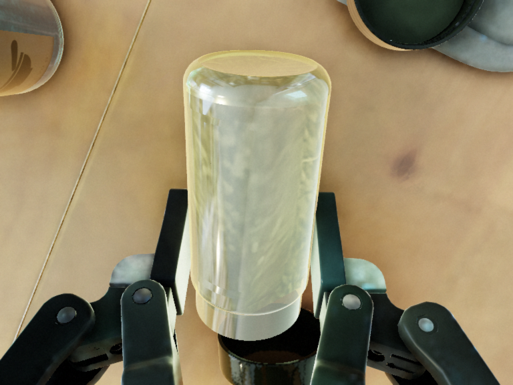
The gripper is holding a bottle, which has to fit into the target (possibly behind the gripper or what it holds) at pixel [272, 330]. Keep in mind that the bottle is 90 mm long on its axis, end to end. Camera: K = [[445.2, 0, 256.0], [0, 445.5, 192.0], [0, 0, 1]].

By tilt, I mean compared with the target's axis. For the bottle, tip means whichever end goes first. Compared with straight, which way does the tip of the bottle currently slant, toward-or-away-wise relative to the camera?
Away from the camera
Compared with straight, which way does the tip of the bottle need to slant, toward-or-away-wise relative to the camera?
Toward the camera
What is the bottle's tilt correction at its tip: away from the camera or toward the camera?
The tip needs 13° toward the camera.
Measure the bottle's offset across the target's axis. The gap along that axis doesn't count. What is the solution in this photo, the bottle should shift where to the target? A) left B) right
B
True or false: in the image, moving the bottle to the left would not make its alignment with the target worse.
False
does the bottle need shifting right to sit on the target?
yes
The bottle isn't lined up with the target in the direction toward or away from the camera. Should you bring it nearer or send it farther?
Farther
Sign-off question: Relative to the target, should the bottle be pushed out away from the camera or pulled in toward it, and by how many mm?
Out away from the camera, 3.9 mm
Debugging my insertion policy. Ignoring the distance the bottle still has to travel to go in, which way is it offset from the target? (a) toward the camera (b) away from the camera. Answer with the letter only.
a
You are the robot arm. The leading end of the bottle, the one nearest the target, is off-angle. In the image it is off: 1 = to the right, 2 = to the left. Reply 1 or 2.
2
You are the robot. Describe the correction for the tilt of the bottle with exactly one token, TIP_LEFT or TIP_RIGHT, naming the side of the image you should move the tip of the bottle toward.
TIP_RIGHT
